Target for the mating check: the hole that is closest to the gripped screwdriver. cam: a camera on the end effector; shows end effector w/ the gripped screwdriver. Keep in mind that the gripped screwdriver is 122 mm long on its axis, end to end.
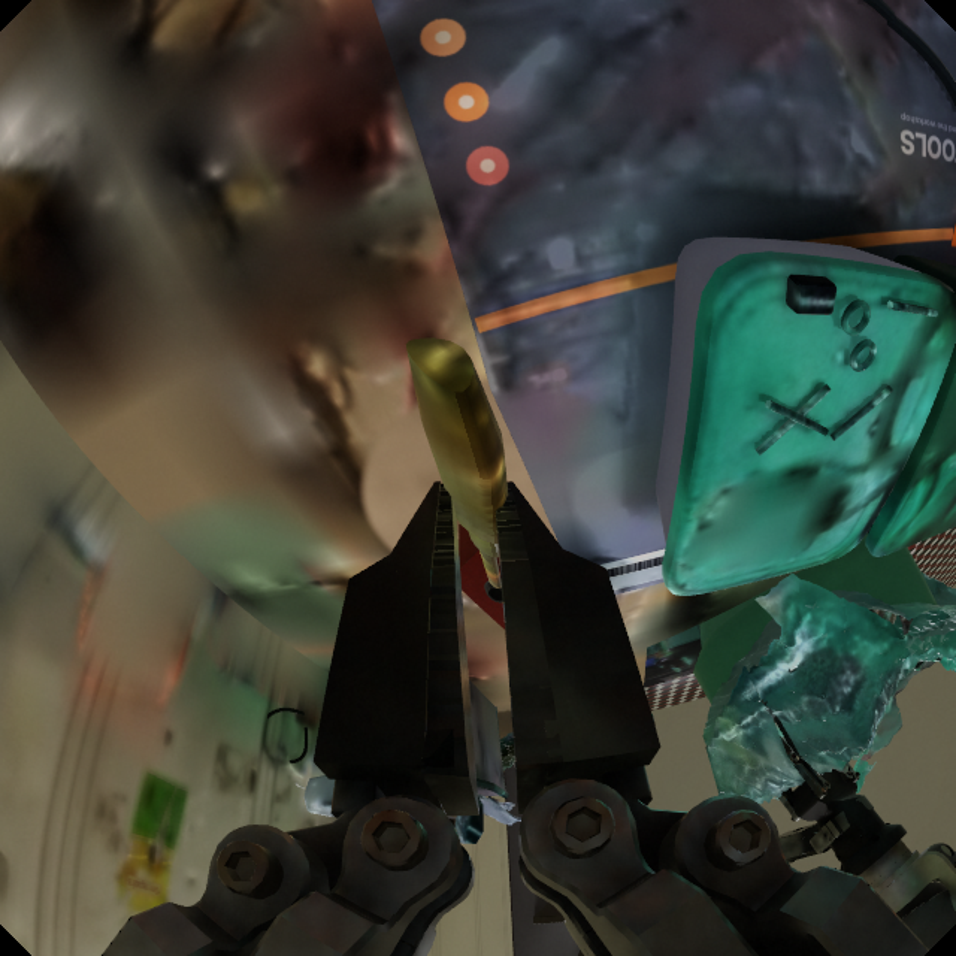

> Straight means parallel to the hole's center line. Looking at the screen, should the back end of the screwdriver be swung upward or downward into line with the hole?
downward
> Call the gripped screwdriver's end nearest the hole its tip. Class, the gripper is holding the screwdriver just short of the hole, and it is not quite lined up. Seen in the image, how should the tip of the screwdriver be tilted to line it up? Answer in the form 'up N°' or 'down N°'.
up 6°
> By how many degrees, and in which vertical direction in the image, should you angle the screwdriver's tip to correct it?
6° up
